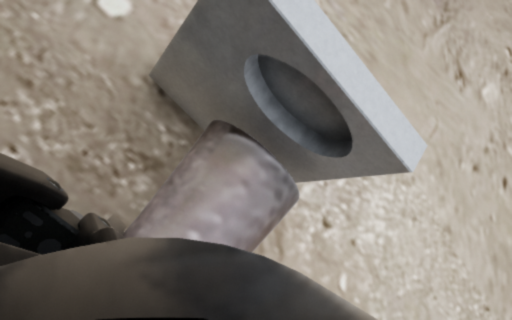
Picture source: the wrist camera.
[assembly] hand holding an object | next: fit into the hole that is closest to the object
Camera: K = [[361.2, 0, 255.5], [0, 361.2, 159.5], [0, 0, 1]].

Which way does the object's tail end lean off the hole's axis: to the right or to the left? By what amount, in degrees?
Left, 1 degree

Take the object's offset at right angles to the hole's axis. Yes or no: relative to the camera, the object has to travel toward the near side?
Yes

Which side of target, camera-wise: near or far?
Far.
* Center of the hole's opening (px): (295, 110)
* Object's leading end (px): (254, 161)
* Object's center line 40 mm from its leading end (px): (202, 226)
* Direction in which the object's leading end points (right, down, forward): [0.58, -0.72, 0.38]
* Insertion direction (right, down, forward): [0.57, -0.72, 0.39]
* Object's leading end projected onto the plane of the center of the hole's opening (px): (272, 139)
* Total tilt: 1 degree
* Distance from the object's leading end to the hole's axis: 33.7 mm
